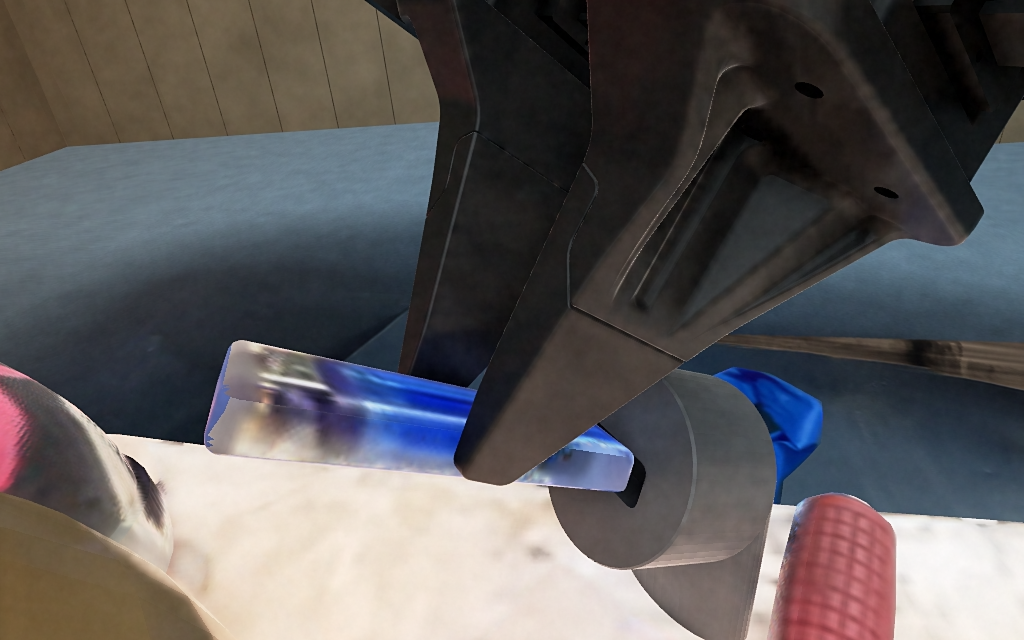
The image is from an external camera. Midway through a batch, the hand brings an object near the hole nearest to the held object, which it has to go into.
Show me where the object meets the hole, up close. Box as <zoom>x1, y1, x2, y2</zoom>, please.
<zoom>190, 90, 730, 630</zoom>
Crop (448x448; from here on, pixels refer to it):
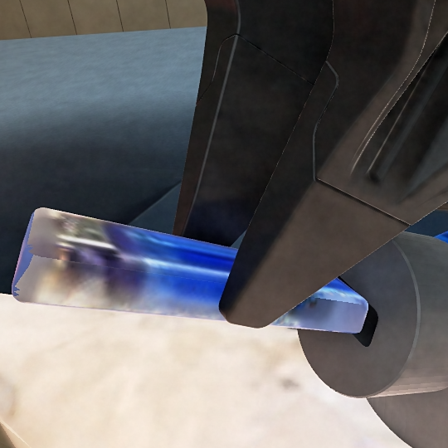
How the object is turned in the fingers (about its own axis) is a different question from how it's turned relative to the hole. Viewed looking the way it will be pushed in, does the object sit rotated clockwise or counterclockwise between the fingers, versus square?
counterclockwise
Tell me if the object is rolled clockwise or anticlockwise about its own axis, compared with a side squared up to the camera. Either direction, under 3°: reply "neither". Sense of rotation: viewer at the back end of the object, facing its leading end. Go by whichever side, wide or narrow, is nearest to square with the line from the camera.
Clockwise
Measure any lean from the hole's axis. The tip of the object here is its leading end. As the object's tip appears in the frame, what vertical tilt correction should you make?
Tip tilted up
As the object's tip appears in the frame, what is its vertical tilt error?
Tip tilted down
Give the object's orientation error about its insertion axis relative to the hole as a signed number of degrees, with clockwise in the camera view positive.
-4.4°
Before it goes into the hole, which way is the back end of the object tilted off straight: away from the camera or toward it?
The back end is tilted 3.9° toward the camera.
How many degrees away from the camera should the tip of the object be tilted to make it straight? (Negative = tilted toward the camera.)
-3.9°
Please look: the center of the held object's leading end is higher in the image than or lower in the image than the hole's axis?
Higher
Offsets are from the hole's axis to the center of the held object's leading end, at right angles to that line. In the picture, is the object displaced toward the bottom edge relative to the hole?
No
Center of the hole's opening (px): [348, 306]
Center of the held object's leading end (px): [342, 298]
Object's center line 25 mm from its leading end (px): [271, 287]
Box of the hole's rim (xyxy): [322, 271, 378, 346]
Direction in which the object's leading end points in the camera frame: [0.76, 0.24, 0.61]
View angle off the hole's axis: 44.6°
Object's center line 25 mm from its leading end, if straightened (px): [266, 293]
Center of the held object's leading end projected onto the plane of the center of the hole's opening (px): [347, 299]
